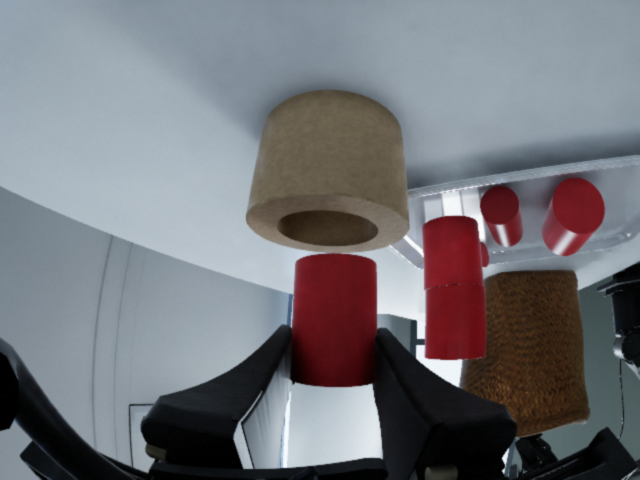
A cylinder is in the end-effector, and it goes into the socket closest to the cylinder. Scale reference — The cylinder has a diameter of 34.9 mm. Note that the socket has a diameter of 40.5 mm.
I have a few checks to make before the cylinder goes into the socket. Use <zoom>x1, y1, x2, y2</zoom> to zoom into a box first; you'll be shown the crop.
<zoom>130, 110, 420, 400</zoom>
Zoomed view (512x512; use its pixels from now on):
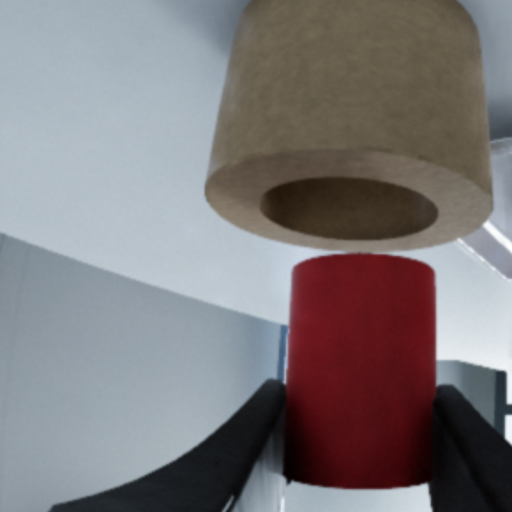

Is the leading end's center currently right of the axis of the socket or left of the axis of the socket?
right

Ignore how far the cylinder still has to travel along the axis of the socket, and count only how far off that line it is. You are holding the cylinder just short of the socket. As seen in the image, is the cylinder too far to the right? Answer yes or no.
Yes

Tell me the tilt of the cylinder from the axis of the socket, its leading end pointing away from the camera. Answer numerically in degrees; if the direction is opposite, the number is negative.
1

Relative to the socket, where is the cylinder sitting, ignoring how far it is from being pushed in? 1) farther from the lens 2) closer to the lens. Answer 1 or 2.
1

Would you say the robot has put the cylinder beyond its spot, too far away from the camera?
Yes

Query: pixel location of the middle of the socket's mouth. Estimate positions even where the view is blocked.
[348, 214]

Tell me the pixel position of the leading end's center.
[363, 273]

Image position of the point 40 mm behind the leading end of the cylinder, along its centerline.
[359, 439]

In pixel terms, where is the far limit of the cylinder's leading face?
[361, 289]

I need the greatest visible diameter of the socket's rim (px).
180 px

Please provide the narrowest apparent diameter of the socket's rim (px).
63 px

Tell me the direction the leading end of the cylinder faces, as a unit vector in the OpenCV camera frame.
[0.03, -0.94, 0.33]

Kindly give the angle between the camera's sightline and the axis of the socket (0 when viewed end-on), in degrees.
70 deg

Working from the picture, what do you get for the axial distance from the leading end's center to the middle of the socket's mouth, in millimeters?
10.4 mm

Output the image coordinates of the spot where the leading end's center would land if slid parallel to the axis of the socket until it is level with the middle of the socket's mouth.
[365, 232]

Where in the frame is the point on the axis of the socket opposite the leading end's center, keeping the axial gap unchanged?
[345, 258]
